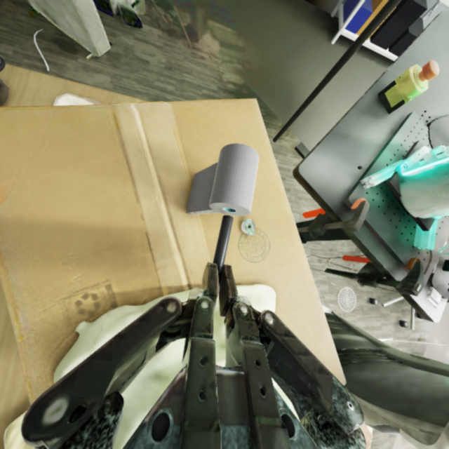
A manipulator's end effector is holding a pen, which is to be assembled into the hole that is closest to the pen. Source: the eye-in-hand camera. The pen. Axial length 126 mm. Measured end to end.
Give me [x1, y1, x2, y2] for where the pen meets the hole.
[180, 180, 280, 280]
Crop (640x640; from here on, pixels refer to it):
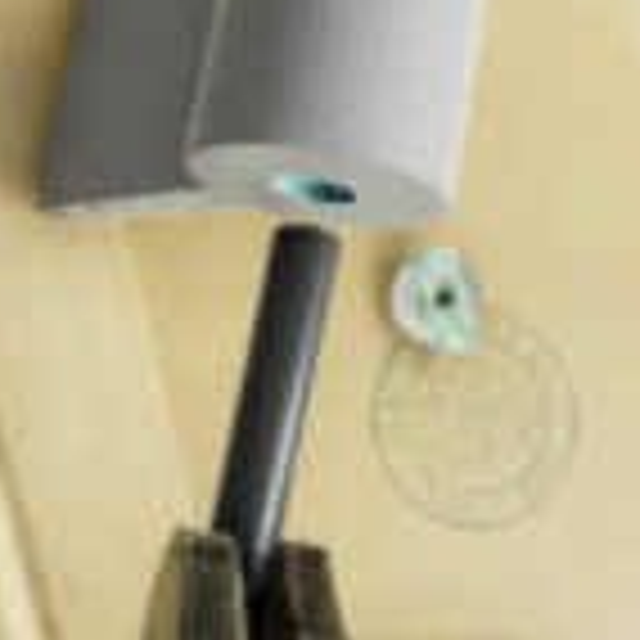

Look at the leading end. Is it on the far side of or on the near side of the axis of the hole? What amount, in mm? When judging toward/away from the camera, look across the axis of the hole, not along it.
Hard to tell from this view: somewhere between 4 mm to the near side and 7 mm to the far side. I'd look again from closer, or from another side.

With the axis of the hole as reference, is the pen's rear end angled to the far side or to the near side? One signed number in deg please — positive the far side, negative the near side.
+4
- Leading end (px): [309, 228]
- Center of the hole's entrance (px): [316, 191]
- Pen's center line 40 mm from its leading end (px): [254, 495]
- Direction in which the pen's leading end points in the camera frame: [0.20, -0.97, 0.10]
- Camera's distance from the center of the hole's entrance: 14.9 cm
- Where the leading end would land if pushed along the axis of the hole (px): [315, 194]
